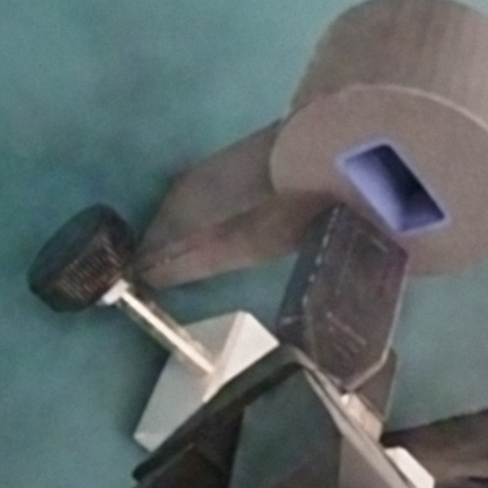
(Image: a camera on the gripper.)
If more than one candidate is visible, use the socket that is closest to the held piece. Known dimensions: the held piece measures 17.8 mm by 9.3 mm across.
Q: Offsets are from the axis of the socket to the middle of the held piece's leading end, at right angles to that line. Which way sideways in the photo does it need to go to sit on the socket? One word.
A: right
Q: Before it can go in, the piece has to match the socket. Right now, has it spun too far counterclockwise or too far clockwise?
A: counterclockwise
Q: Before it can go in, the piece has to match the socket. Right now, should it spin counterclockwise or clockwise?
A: clockwise
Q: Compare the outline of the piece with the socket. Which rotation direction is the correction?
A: Clockwise
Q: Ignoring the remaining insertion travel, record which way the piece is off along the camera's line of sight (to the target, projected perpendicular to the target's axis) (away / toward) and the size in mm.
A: Away, 11.0 mm
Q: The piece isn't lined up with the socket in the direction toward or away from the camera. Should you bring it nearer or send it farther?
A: Nearer
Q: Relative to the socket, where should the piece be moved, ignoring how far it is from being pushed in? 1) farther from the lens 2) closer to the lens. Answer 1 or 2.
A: 2
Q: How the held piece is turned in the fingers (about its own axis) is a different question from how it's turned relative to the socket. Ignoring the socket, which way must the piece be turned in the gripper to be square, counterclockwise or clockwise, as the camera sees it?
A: It must be turned clockwise in the gripper.
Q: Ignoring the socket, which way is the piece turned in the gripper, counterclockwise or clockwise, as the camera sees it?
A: It's turned counterclockwise in the gripper.
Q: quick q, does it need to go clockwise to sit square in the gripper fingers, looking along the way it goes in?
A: yes
